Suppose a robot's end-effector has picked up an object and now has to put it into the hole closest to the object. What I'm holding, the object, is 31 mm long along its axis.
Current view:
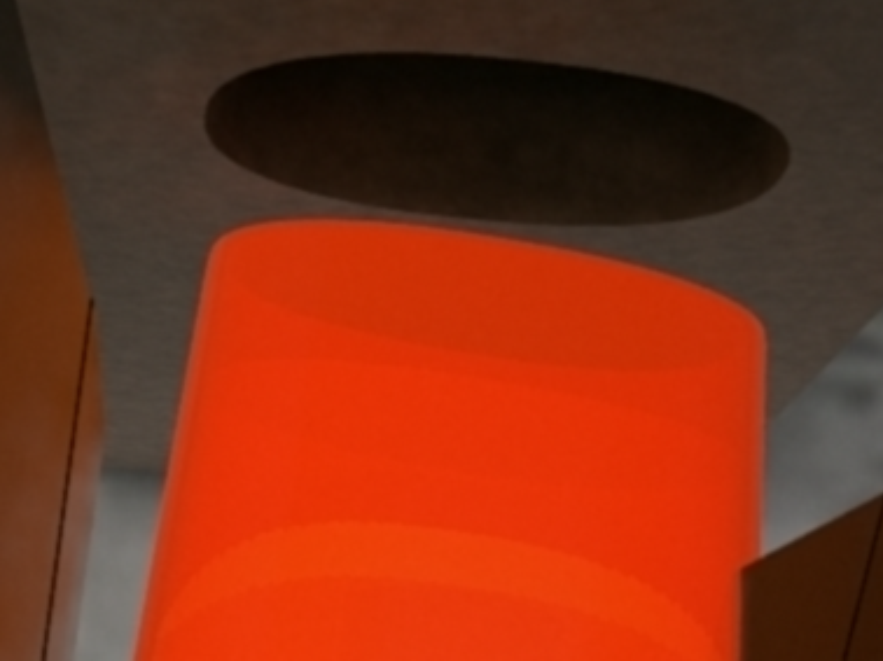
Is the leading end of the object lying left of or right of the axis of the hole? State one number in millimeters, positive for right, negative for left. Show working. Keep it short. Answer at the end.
Leading end at (486, 300), hole at (497, 146)
Gap along the axis ≈ 6.5 mm
Pushed straight in, it lands at (488, 175)
Its miss has a component of 8.4 px left
Scale that way ≈ 20.88 px/mm
Offset = 8.4 / 20.88 = 0.4 mm
So: -0.4
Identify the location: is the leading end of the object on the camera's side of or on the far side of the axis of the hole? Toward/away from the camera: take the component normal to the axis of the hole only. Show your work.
Leading end at (486, 300), hole at (497, 146)
Gap along the axis ≈ 6.5 mm
Pushed straight in, it lands at (488, 175)
Its miss has a component of 29.1 px away from the camera
Scale that way ≈ 9.58 px/mm
Offset = 29.1 / 9.58 = 3.0 mm
So: Far side
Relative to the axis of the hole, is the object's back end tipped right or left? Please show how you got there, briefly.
Leading end at (486, 300)
10 mm back along its center line: (463, 512)
If it were straight, that would be at (481, 514)
The difference has a component of 18.3 px left
At about 22.9 px/mm, that's 18.3 / 22.9 = 0.8 mm
Its back end leans asin(0.8 / 10) = 5° that way, so its leading end points right
So: Left
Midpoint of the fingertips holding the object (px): (470, 504)
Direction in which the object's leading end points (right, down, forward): [0.13, -0.84, 0.53]
